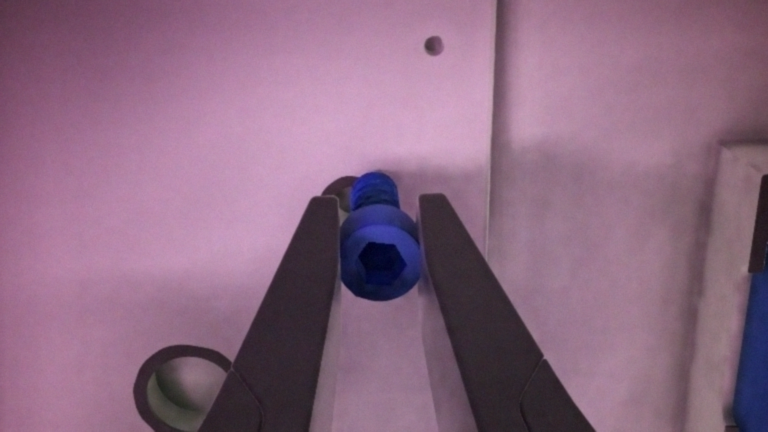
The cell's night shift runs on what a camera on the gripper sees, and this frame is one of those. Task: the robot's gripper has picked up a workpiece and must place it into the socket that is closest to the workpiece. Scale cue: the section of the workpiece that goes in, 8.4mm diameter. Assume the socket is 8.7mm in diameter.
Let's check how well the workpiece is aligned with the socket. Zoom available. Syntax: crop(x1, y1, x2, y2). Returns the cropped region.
crop(260, 80, 460, 280)
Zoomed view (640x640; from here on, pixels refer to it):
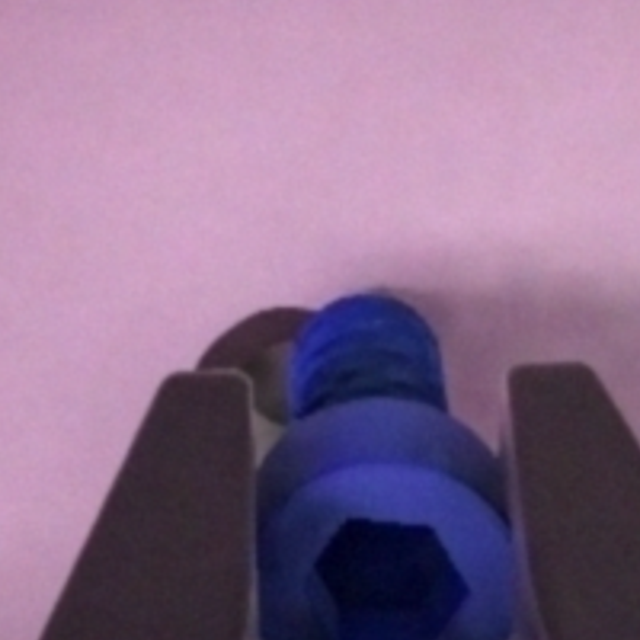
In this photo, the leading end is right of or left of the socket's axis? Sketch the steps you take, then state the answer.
Leading end at (365, 360), socket at (303, 415)
Gap along the axis ≈ 1.0 mm
Pushed straight in, it lands at (364, 353)
Its miss has a component of 62.0 px right
Scale that way ≈ 18.03 px/mm
Offset = 62.0 / 18.03 = 3.4 mm
Answer: right
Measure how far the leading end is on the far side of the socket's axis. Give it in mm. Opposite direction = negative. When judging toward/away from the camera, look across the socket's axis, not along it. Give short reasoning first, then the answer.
Leading end at (365, 360), socket at (303, 415)
Gap along the axis ≈ 1.0 mm
Pushed straight in, it lands at (364, 353)
Its miss has a component of 60.3 px towards the camera
Scale that way ≈ 17.02 px/mm
Offset = 60.3 / 17.02 = 3.5 mm
Answer: -3.5
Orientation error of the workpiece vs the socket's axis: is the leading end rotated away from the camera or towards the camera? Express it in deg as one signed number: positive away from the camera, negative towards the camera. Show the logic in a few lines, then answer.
If it were straight, the workpiece would be seen about 19° from end-on
It's seen about 22° from end-on
Its back end leans 22 - 19 = 3° away from the camera, so its leading end points towards the camera
Answer: -3
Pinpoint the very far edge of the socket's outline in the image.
(304, 489)
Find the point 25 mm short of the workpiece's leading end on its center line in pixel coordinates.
(371, 558)
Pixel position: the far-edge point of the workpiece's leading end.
(365, 430)
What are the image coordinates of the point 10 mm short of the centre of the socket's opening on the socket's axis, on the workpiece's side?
(302, 479)
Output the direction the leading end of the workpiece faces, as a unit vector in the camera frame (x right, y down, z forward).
[-0.02, -0.40, 0.92]
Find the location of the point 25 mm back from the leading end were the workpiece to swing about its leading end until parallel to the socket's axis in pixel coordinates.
(372, 531)
